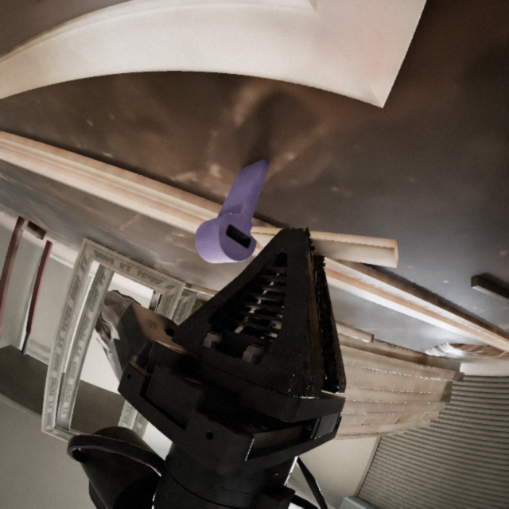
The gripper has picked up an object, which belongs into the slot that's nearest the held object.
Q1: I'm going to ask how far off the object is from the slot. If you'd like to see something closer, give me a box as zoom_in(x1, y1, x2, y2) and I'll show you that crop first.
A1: zoom_in(190, 150, 370, 330)
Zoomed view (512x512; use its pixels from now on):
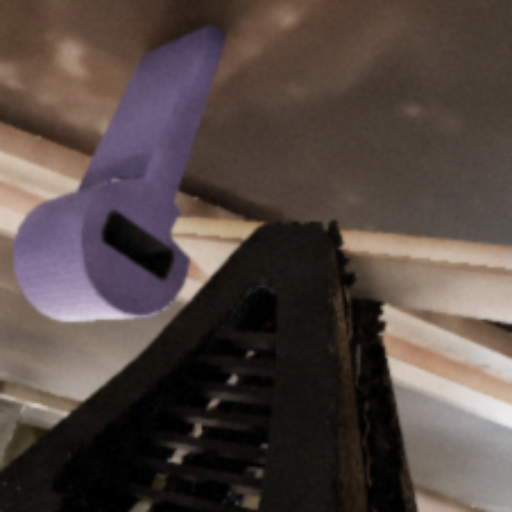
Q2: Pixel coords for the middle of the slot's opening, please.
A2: [139, 246]
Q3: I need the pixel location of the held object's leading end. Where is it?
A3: [196, 248]
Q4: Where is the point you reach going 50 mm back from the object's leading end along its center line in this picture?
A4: [416, 274]
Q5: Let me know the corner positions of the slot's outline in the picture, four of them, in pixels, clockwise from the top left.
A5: [113, 209], [173, 252], [163, 280], [101, 239]
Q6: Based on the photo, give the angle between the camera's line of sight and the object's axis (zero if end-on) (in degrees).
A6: 51°
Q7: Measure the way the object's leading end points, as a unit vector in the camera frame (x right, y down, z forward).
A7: [-0.76, -0.13, 0.64]
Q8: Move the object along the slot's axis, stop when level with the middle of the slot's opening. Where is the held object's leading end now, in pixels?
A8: [134, 258]
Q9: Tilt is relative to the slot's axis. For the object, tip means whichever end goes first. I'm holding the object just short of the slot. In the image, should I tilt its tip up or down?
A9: Down
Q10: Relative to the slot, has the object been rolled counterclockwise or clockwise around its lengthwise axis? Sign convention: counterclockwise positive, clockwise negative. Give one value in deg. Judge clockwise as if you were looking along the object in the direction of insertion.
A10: -3
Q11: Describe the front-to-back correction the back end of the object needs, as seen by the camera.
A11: Leaning toward the camera
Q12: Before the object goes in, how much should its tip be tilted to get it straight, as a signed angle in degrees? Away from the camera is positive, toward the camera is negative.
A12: +6°
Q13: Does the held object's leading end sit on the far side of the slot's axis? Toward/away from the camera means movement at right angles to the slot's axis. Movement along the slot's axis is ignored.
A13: No
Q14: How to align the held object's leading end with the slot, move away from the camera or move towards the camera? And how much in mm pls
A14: Away, 2 mm
